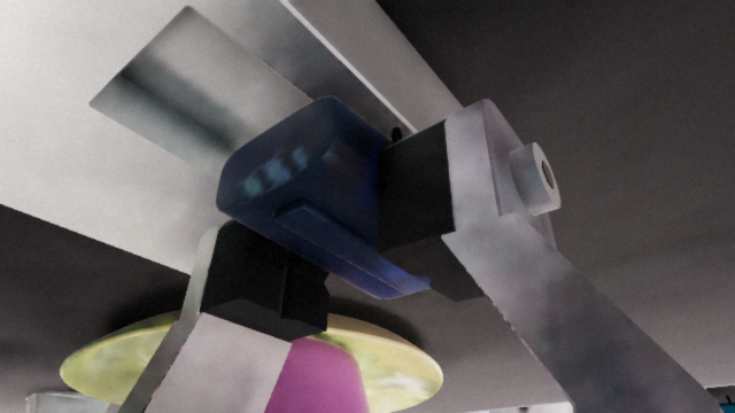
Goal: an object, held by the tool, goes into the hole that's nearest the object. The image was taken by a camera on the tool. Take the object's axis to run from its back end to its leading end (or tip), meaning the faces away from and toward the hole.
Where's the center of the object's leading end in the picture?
[363, 181]
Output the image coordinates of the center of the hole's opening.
[256, 141]
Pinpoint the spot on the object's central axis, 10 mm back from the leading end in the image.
[363, 235]
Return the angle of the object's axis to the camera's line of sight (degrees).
55°
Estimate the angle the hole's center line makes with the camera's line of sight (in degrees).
49°
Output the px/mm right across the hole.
6.6
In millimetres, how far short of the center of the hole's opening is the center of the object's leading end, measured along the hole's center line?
2 mm
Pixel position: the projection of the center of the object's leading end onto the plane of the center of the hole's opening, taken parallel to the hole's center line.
[363, 170]
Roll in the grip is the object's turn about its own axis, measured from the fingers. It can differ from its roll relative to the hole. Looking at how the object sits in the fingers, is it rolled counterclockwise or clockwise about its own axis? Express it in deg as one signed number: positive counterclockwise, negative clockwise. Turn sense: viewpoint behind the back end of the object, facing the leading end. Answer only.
0
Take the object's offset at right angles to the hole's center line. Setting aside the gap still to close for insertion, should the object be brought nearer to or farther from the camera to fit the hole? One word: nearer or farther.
nearer
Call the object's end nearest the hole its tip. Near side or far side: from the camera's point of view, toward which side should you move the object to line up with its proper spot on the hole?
Near side
